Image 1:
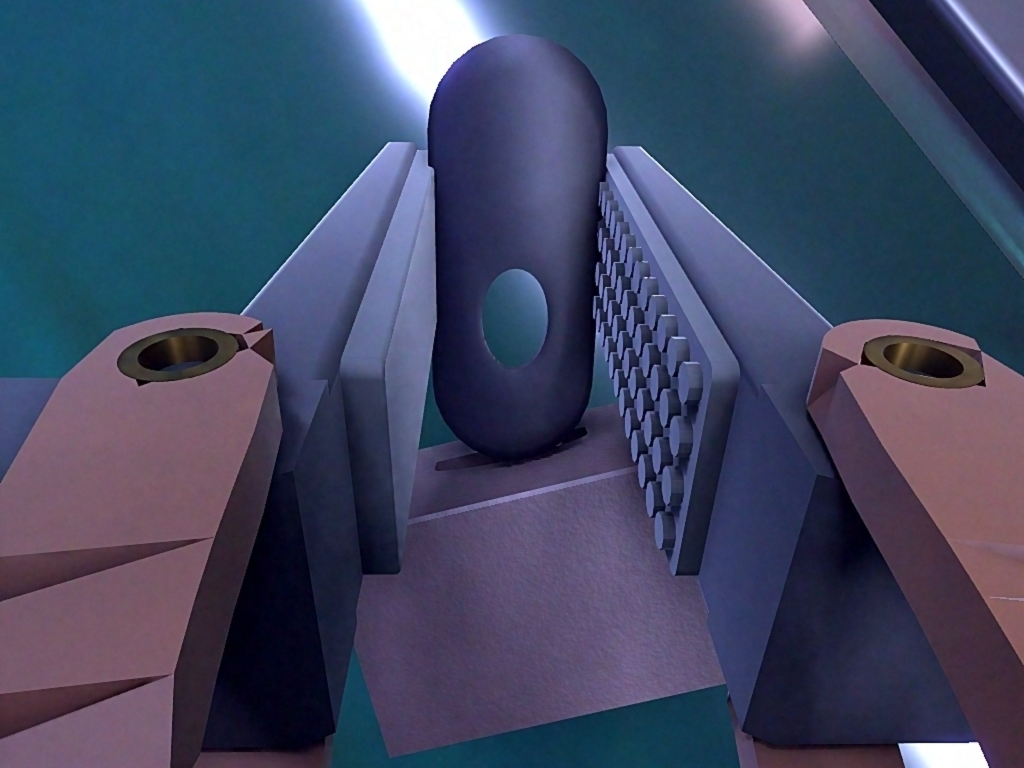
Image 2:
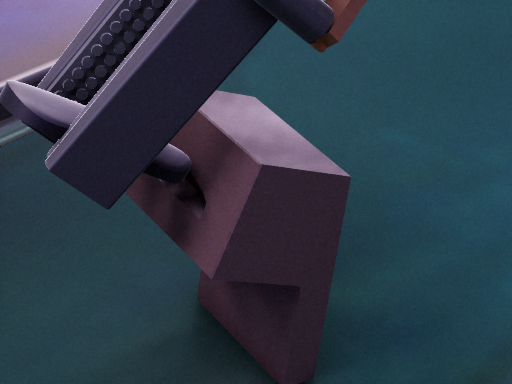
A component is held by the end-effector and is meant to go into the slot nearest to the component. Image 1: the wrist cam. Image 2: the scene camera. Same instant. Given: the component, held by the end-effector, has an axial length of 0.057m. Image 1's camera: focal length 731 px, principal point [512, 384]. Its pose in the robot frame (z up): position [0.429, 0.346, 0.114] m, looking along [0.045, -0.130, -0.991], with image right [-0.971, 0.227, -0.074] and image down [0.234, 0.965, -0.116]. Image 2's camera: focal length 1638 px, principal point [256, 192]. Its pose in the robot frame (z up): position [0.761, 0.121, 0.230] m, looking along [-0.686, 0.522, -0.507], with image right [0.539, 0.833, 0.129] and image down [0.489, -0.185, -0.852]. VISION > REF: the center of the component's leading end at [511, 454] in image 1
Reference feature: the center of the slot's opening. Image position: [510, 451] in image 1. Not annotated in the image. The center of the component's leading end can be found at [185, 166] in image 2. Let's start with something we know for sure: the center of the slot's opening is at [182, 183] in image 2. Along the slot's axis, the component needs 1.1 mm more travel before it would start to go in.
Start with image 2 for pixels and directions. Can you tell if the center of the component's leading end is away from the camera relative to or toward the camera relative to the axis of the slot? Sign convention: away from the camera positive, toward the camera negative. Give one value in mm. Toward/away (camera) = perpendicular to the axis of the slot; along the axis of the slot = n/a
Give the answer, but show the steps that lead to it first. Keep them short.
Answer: Image 2: leading end at [185, 166], slot at [182, 183]
Image 1: leading end at [511, 454], slot at [510, 451]
Let g be the gap along the axis, d the offset away from image 2's camera, and s the offset downward in image 2
s ≈ -5.0 mm
In image 2 it looks -0.3 mm out along the axis: 0.78 g + 0.62 d = -0.3
In image 1 it looks 0.0 mm across the axis (right is positive): 0.94 d - 0.35 s = 0.0
Solving: g = 1.1 mm, d = -1.9 mm
Answer: -1.9
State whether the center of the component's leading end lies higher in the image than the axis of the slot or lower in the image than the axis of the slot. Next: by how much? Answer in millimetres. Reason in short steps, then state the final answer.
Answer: Leading end at [185, 166], slot at [182, 183]
Gap along the axis ≈ 1.1 mm
Pushed straight in, it lands at [188, 166]
Its miss has a component of 18.0 px up in the image
Scale that way ≈ 3.61 px/mm
Offset = 18.0 / 3.61 = 5.0 mm
Answer: Higher, 5.0 mm
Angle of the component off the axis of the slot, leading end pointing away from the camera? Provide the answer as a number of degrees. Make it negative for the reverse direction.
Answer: -10
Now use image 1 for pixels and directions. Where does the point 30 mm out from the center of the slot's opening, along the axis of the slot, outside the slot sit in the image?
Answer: [462, 263]
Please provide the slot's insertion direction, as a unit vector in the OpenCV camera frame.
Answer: [0.24, 0.95, 0.19]
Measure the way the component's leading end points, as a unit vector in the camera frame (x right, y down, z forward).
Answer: [-0.02, 0.95, 0.32]
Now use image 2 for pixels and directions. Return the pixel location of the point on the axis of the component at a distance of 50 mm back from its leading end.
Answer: [27, 101]
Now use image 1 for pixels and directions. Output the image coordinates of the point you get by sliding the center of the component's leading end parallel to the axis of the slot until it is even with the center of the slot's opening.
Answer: [513, 461]
